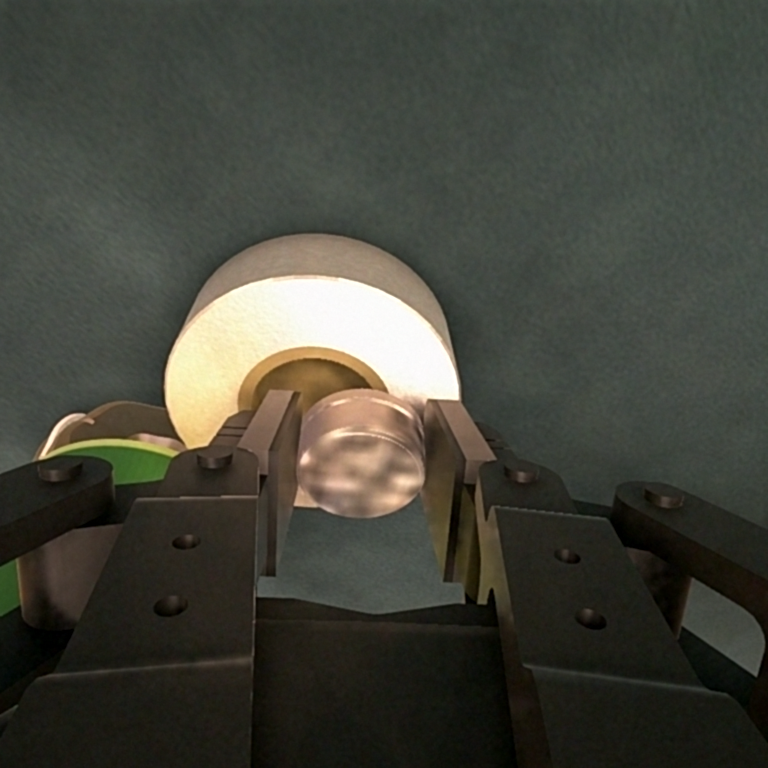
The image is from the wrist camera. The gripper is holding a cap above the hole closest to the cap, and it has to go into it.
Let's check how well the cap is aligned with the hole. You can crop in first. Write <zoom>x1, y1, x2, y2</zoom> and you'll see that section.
<zoom>100, 240, 500, 640</zoom>
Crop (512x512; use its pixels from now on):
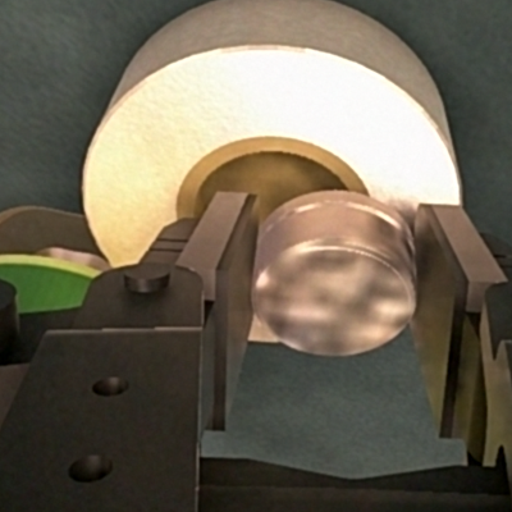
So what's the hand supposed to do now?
Shift the cap 10.8 mm left and 3.0 mm closer to the camera. Then push it straight in.
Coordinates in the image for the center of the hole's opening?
[275, 218]
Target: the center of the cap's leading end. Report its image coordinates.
[334, 252]
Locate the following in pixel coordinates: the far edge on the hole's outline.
[274, 276]
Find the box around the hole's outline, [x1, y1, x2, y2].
[193, 151, 356, 276]
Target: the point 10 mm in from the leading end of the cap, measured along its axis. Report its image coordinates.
[334, 293]
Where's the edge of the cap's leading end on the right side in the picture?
[414, 256]
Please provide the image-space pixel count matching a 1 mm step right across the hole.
5.7
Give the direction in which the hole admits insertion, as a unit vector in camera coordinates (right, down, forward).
[-0.03, -0.60, 0.80]
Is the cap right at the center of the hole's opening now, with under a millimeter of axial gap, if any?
No
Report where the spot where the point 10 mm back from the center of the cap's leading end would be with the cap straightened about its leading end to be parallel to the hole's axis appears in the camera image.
[334, 293]
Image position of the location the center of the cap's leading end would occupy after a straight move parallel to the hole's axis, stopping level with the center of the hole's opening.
[334, 233]
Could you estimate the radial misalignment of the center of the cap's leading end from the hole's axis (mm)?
11.2
